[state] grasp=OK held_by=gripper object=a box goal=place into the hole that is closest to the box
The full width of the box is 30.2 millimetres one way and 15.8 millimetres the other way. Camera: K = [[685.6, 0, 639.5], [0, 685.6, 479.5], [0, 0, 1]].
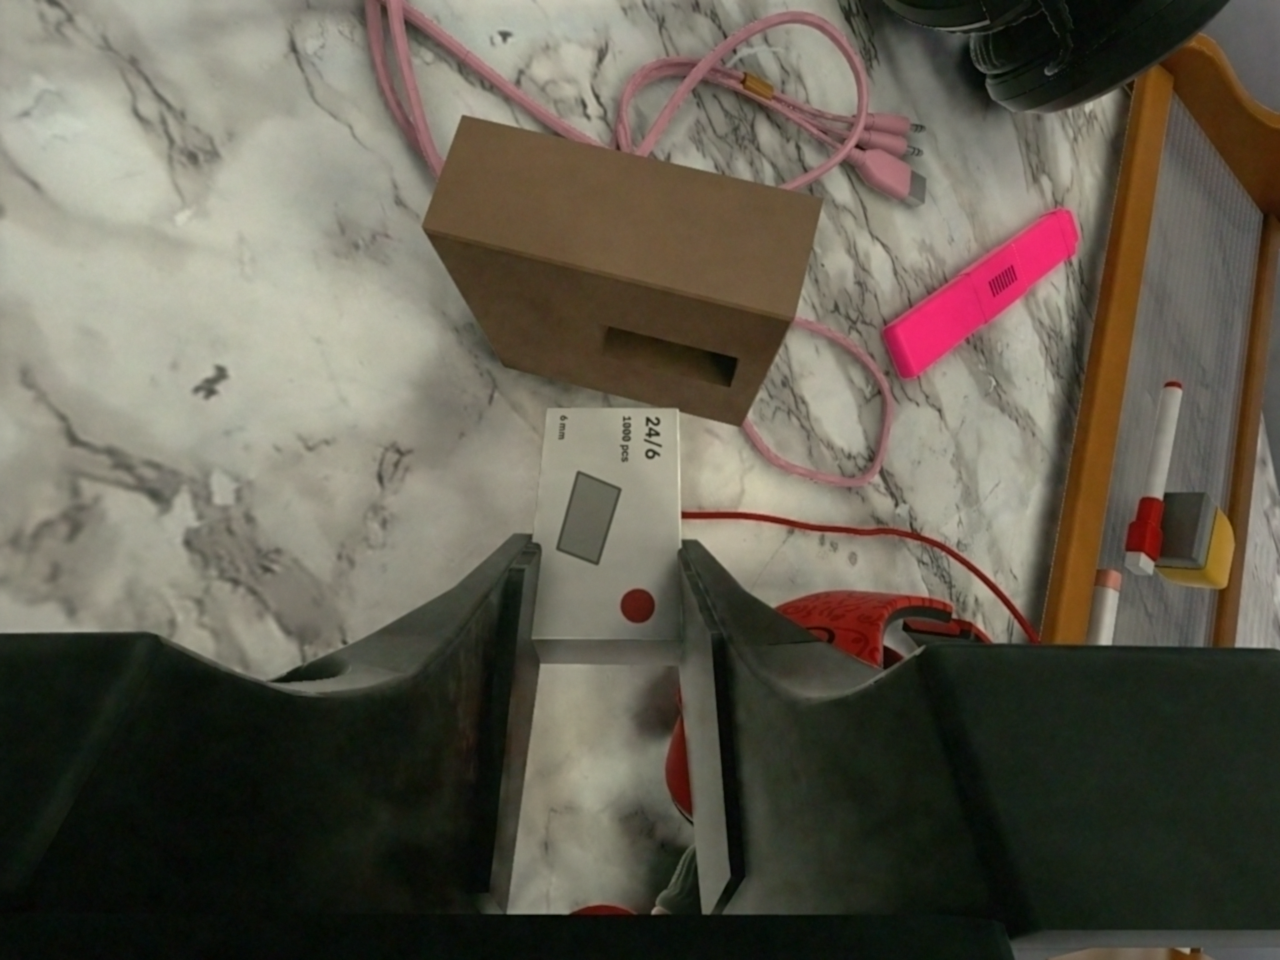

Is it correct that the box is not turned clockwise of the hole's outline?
Yes
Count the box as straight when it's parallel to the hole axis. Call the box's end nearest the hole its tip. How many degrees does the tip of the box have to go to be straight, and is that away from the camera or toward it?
23°, toward the camera
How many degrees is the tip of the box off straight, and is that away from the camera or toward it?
23°, away from the camera
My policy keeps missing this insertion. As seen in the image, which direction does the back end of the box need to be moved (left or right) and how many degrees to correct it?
Left, 11 degrees
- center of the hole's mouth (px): (665, 356)
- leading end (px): (613, 427)
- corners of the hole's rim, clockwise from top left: (593, 322), (740, 358), (730, 387), (599, 355)
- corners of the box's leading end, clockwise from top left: (546, 406), (678, 407), (676, 447), (554, 446)
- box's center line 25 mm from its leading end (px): (609, 519)
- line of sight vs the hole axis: 69 deg
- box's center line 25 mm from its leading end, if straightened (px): (584, 528)
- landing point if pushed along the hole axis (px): (635, 351)
